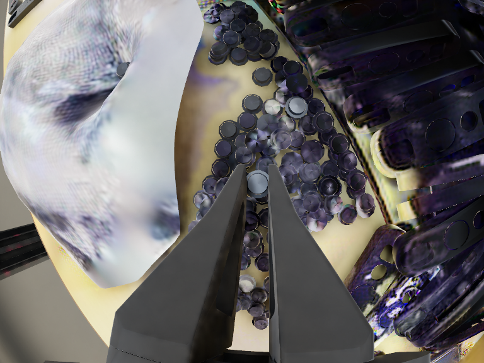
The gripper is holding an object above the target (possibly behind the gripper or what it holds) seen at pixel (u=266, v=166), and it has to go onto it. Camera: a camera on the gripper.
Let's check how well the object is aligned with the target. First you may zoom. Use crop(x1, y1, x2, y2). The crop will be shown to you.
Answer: crop(220, 140, 320, 240)
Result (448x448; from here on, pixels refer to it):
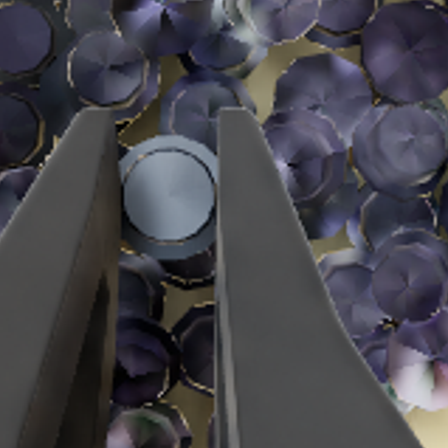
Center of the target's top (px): [208, 119]
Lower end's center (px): [170, 198]
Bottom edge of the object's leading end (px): [169, 260]
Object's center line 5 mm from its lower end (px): [168, 195]
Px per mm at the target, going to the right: 7.9
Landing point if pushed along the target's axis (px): [176, 185]
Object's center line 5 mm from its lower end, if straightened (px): [168, 202]

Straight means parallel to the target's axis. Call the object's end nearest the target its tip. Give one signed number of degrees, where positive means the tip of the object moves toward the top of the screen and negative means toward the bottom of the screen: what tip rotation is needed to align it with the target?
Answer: 7

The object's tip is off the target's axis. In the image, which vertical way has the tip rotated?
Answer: Down

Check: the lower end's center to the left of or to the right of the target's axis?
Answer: Left

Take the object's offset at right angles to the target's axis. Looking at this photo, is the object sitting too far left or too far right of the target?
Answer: It's sitting too far left.

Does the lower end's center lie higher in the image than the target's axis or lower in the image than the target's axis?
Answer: Lower

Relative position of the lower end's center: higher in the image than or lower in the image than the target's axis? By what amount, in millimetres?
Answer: 8.5 mm lower
